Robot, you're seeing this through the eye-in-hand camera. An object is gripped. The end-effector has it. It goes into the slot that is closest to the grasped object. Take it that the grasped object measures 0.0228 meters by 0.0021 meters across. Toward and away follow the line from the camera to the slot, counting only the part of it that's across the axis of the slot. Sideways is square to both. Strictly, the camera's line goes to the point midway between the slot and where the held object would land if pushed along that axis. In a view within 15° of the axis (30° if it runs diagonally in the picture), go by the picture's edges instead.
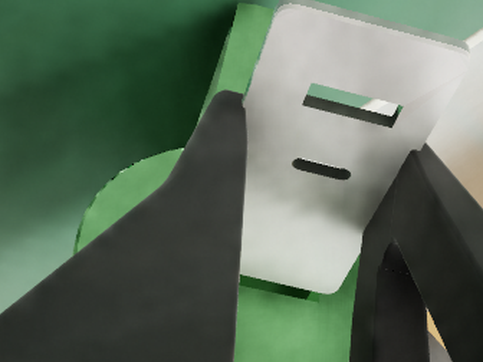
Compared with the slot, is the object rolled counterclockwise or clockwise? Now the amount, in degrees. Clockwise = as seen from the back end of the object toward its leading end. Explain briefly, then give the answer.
Across its leading end, its midline runs from (187, 256) to (334, 290)
Matched to the slot, that would run from (187, 257) to (334, 288)
So it's rolled about 1° clockwise
Answer: Clockwise, 1°

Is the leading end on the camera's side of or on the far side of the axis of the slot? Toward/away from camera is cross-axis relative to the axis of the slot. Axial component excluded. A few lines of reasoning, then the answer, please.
Leading end at (261, 273), slot at (238, 270)
Gap along the axis ≈ 2.7 mm
Pushed straight in, it lands at (256, 283)
Its miss has a component of 3.5 px towards the camera
Scale that way ≈ 5.29 px/mm
Offset = 3.5 / 5.29 = 0.7 mm
Answer: Camera's side

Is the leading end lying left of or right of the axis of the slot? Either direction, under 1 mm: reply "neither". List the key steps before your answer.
Leading end at (261, 273), slot at (238, 270)
Gap along the axis ≈ 2.7 mm
Pushed straight in, it lands at (256, 283)
Its miss has a component of 21.8 px right
Scale that way ≈ 6.64 px/mm
Offset = 21.8 / 6.64 = 3.3 mm
Answer: Right

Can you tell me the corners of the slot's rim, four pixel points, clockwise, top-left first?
(157, 238), (320, 275), (319, 302), (152, 266)

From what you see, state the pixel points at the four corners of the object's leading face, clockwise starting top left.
(188, 250), (334, 284), (333, 296), (186, 262)

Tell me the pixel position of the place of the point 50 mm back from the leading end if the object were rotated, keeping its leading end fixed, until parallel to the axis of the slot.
(383, 27)

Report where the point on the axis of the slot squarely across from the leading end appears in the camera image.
(243, 260)

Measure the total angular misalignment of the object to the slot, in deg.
1°
